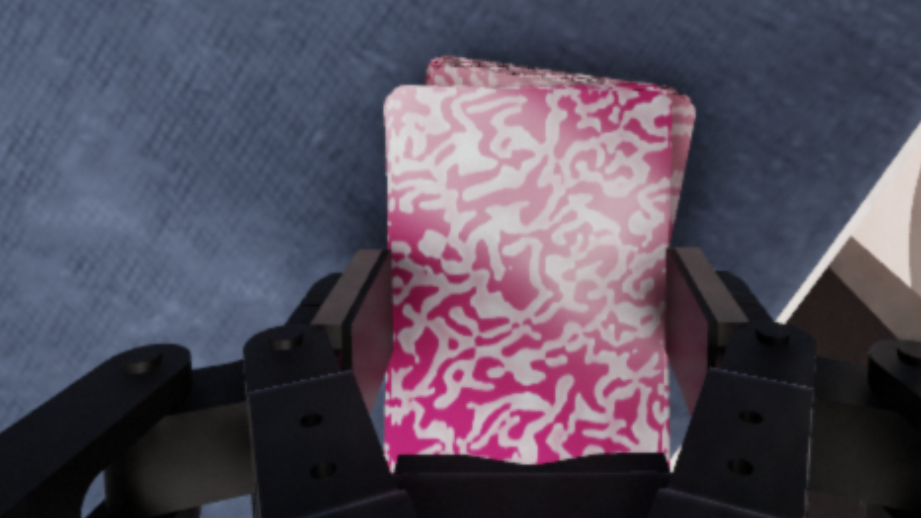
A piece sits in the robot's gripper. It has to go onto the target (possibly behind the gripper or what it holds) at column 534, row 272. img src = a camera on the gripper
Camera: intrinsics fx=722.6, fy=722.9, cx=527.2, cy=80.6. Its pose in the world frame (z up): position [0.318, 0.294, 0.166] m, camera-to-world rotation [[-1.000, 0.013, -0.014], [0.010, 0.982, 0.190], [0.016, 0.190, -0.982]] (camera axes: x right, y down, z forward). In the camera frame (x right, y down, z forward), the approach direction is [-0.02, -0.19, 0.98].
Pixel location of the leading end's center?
(533, 288)
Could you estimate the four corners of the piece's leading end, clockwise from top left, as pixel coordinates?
(387, 87), (665, 79), (671, 480), (403, 489)
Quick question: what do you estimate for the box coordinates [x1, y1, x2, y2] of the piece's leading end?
[387, 79, 671, 489]
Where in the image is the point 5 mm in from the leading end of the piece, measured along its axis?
(533, 296)
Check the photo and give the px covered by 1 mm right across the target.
4.5
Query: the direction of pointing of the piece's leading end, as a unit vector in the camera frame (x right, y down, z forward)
[-0.01, -0.06, 1.00]
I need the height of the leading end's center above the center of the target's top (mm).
6.2
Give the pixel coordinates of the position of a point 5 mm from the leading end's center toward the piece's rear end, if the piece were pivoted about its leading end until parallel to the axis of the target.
(533, 299)
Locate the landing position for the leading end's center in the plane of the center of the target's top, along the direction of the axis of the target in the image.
(532, 275)
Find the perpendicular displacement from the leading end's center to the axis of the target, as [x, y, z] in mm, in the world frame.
[-0.4, -0.6, 0.0]
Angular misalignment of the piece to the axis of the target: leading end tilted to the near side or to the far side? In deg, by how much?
7° to the far side
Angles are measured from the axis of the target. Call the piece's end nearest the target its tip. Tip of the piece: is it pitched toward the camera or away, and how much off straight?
Away, 7°
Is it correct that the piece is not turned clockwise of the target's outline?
Yes
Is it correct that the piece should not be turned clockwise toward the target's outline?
No
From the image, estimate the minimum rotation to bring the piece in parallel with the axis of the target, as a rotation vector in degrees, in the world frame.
[-7, 0, 0]
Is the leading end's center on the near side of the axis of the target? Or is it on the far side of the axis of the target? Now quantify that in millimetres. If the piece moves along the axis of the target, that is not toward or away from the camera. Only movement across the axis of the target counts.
0.5 mm to the far side
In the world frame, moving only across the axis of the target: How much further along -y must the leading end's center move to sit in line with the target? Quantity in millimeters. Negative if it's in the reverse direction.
0.6
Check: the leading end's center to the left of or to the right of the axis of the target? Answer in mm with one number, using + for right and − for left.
-0.4
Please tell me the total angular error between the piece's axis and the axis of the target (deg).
7
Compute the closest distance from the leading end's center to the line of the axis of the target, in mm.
0.7
